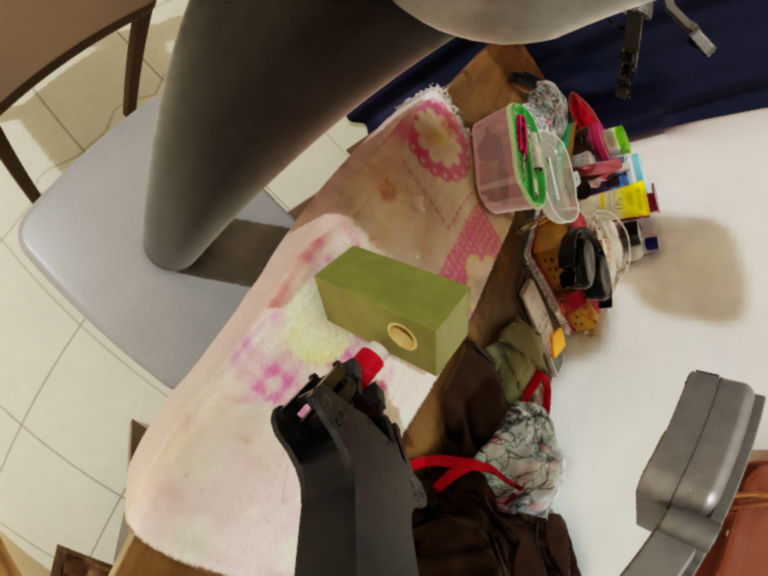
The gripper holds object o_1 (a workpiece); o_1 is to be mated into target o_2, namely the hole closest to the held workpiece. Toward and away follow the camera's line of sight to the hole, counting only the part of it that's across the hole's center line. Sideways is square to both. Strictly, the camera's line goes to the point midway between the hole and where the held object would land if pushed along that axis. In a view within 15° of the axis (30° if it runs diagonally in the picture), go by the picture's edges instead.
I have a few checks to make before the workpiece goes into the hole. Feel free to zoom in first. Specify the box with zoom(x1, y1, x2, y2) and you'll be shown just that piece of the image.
zoom(340, 290, 440, 390)
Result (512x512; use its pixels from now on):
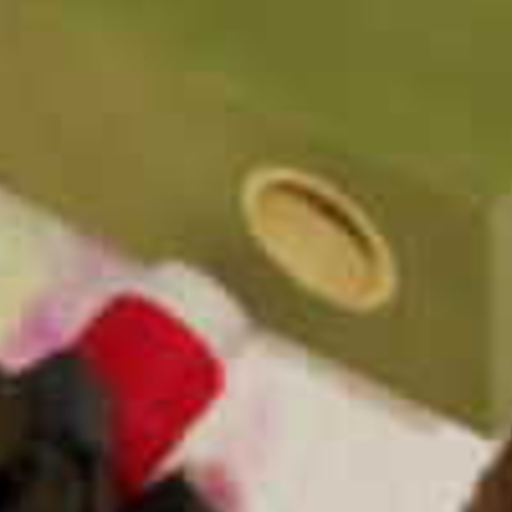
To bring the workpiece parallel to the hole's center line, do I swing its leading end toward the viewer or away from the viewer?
Away
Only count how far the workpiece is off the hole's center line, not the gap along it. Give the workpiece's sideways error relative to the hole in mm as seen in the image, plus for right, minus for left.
-5.2 mm
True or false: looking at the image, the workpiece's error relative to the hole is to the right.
False
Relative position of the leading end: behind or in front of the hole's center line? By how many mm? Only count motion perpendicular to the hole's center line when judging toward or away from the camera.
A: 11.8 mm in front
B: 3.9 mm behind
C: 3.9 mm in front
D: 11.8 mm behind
D
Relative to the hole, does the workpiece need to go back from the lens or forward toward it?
Forward toward the lens, 11.8 mm.
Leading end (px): [205, 300]
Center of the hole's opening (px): [317, 240]
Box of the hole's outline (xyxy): [255, 180, 381, 297]
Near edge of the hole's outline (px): [345, 210]
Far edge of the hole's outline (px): [291, 267]
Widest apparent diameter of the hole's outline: 153 px
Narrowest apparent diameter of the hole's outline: 78 px
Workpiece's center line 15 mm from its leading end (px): [130, 386]
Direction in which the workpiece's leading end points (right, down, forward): [0.61, -0.64, 0.47]
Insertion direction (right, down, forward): [0.60, -0.57, 0.56]
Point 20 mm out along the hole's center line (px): [218, 349]
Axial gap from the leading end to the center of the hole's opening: 10.5 mm
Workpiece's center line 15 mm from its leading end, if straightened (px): [130, 380]
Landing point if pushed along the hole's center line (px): [255, 246]
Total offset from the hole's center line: 12.9 mm
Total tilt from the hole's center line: 7 deg
